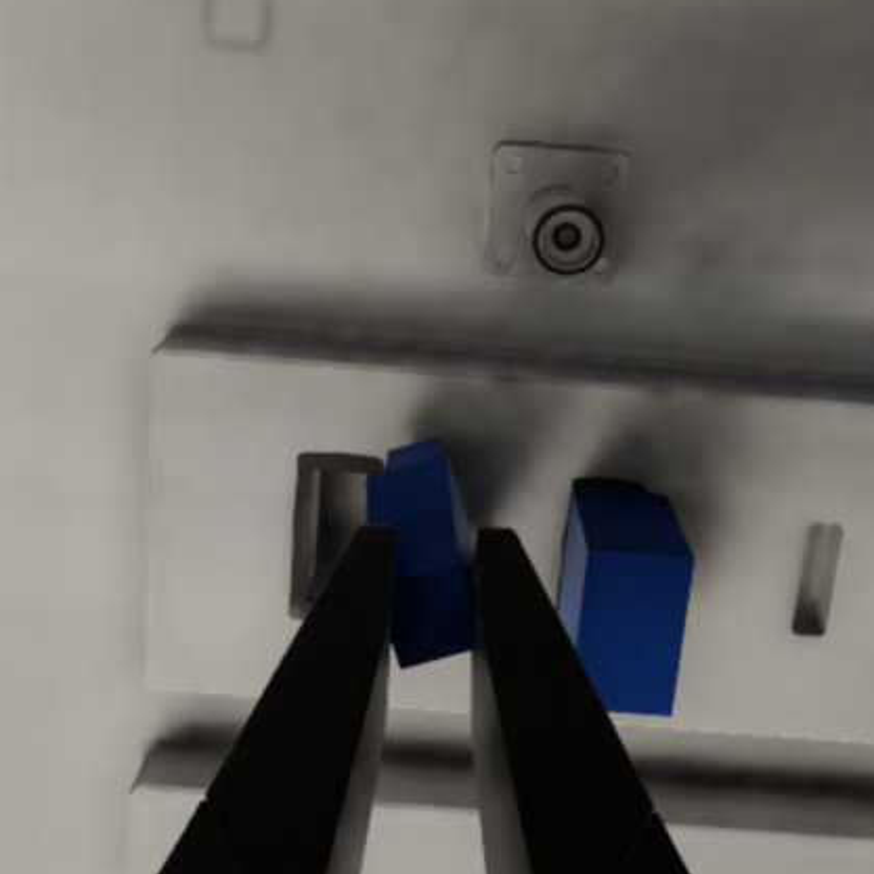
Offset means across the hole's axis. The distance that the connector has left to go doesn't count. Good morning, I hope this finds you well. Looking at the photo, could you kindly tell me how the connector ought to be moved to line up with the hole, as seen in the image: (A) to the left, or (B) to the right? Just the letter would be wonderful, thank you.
A

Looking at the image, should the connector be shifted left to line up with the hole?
Yes

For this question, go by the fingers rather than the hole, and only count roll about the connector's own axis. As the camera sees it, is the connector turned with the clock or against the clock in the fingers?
against

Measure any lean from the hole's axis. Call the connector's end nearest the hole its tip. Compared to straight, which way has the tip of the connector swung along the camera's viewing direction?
Away from the camera

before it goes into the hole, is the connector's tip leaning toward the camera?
no

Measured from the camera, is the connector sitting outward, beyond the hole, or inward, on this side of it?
Inward

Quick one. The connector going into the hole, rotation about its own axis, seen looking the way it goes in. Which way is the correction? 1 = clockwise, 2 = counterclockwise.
1
